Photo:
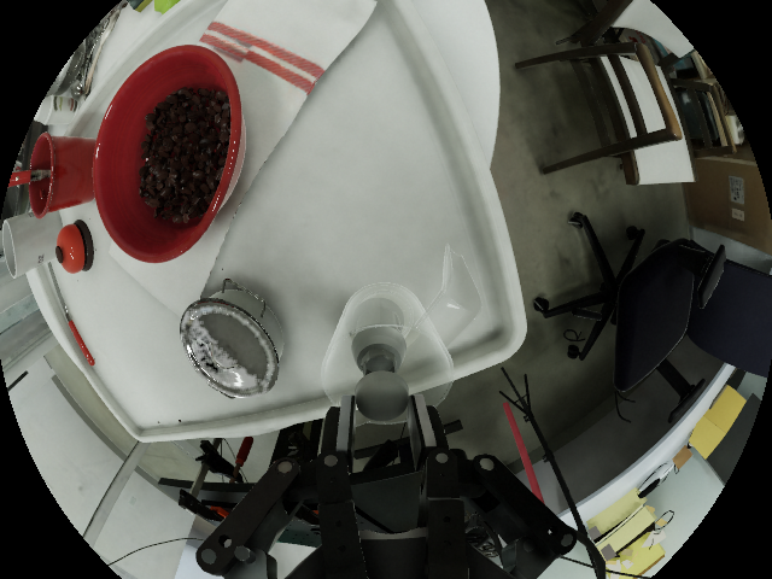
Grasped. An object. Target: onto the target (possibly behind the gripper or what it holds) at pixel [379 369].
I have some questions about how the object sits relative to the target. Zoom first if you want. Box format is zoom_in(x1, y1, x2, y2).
zoom_in(320, 300, 450, 430)
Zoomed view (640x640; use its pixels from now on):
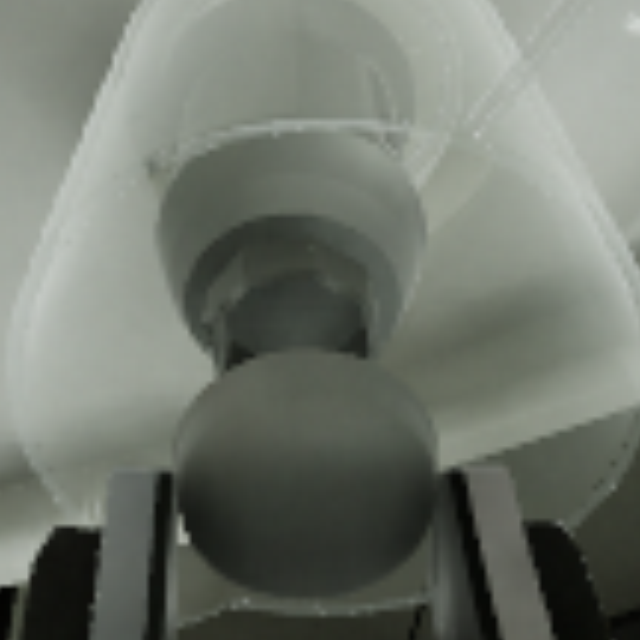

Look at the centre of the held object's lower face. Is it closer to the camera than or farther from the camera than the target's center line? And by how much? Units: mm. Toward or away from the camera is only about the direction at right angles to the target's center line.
closer, 5 mm

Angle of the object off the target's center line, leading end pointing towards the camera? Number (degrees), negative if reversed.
-7.7

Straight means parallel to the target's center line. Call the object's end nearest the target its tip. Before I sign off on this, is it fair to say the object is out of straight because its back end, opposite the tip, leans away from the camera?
No

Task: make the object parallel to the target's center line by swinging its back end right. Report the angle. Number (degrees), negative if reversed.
-1.3

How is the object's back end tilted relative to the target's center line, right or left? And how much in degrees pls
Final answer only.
right, 1.3 degrees
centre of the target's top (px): [293, 340]
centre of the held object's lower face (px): [305, 462]
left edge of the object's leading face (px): [171, 466]
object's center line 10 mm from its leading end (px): [309, 516]
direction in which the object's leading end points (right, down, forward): [-0.06, -0.23, 0.97]
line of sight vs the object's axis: 35.6 degrees
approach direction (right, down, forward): [-0.04, -0.36, 0.93]
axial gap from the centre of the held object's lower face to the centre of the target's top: 29 mm
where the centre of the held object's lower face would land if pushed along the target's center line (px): [299, 308]
